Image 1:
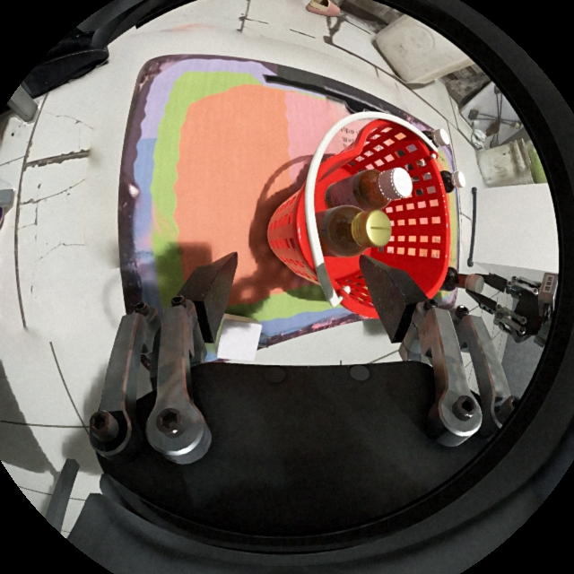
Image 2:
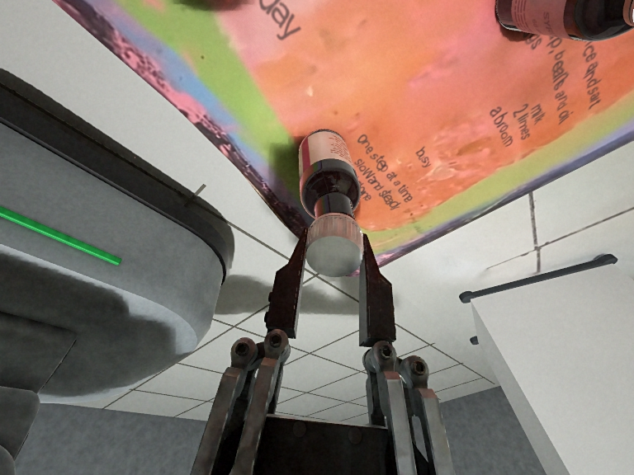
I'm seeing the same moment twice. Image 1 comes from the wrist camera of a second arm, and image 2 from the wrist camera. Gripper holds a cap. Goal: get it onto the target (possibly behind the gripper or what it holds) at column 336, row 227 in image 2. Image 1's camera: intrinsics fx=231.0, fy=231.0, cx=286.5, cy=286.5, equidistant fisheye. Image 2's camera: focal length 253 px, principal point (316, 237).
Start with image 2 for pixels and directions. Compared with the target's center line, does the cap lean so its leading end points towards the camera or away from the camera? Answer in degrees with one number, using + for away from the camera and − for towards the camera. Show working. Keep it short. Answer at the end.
Leading end at (334, 234)
20 mm back along its center line: (333, 256)
If it were straight, that would be at (339, 259)
The difference has a component of 2.6 px towards the camera
At about 1.21 px/mm, that's 2.6 / 1.21 = 2.1 mm
Its tail end leans asin(2.1 / 20) = 6° that way, so its leading end points away from the camera
=> 6
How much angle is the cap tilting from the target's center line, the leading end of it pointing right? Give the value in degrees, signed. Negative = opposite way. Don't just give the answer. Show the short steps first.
Leading end at (334, 234)
20 mm back along its center line: (333, 256)
If it were straight, that would be at (339, 259)
The difference has a component of 4.9 px left
At about 1.84 px/mm, that's 4.9 / 1.84 = 2.7 mm
Its tail end leans asin(2.7 / 20) = 8° that way, so its leading end points right
=> 8
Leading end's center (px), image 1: (469, 283)
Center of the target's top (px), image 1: (467, 281)
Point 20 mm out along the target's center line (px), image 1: (477, 283)
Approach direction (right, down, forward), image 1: [-0.38, -0.14, 0.91]
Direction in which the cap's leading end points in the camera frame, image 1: [-0.23, -0.22, 0.95]
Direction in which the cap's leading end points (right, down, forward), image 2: [0.08, -0.63, 0.78]
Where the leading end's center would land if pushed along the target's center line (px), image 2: (333, 227)
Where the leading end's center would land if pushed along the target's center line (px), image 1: (466, 282)
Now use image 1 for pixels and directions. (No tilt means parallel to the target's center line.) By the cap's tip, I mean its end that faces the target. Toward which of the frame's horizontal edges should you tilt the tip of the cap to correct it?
Toward the bottom edge
